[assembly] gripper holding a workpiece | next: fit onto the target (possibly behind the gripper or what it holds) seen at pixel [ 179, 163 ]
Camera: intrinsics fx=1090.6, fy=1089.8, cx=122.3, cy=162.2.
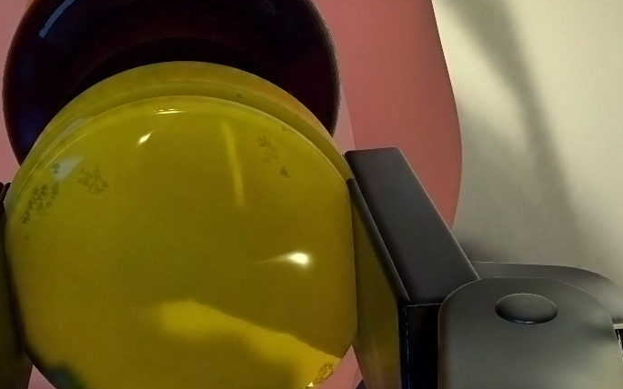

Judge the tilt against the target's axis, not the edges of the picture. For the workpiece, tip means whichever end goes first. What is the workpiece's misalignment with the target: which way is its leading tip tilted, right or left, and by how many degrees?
Right, 3 degrees
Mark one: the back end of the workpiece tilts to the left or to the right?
left
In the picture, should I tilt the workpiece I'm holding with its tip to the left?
Yes
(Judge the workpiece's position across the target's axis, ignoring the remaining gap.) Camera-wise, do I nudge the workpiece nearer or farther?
nearer
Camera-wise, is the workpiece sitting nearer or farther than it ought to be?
farther
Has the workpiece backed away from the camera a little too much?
Yes
